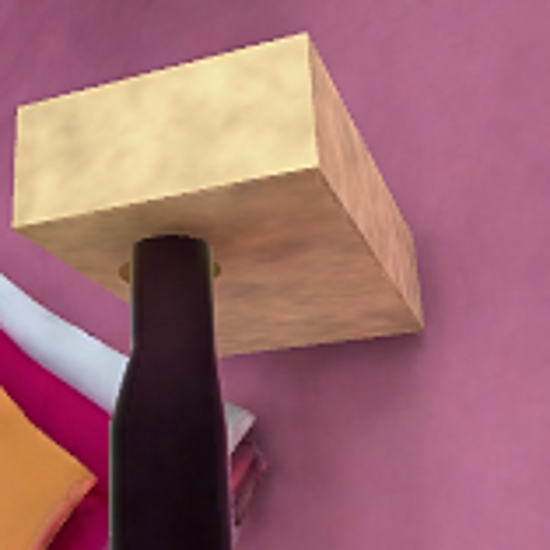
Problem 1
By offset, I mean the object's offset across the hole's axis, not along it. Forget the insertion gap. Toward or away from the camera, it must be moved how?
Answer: Away from the camera
